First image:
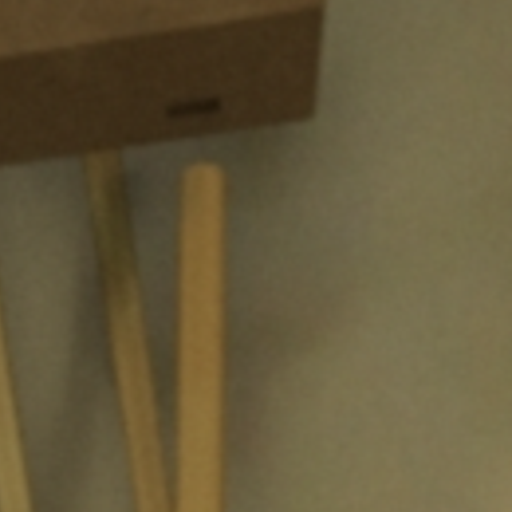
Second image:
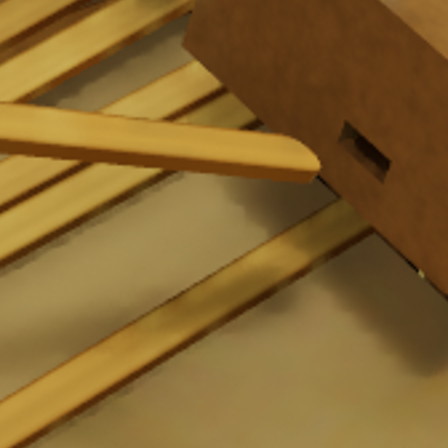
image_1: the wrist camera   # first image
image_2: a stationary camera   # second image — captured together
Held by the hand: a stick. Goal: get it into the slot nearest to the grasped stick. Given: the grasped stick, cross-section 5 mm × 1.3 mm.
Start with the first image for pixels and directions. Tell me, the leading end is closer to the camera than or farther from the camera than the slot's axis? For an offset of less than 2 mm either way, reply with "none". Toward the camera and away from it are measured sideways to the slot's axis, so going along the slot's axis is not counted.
none
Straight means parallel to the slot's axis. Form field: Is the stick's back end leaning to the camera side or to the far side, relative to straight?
The back end leans 16° to the camera side.
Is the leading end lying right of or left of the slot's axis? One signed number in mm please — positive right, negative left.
0.2
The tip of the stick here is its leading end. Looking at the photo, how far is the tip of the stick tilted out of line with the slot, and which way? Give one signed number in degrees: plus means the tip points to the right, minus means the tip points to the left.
6°
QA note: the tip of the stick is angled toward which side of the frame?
Right
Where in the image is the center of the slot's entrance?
[194, 108]
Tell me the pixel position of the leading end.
[203, 168]
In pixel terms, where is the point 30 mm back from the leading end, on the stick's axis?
[200, 413]
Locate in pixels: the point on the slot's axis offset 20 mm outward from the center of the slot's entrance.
[215, 293]
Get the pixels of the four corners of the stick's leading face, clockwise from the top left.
[181, 164], [224, 163], [224, 173], [182, 173]
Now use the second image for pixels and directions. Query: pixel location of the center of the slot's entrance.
[364, 151]
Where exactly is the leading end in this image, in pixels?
[310, 160]
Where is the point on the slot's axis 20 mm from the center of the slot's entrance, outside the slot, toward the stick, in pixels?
[192, 202]
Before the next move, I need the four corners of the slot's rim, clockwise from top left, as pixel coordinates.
[345, 119], [391, 161], [382, 184], [337, 142]
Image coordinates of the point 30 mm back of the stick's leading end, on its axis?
[39, 131]
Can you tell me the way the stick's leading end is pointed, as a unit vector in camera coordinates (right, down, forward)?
[0.67, 0.02, 0.74]
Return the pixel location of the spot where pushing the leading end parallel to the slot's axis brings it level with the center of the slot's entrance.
[369, 143]
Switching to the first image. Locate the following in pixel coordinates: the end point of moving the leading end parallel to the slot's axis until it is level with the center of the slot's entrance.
[195, 101]
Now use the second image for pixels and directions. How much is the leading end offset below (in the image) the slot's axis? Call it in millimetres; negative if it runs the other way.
-0.6
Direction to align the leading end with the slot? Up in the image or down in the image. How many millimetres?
Down, 0.6 mm
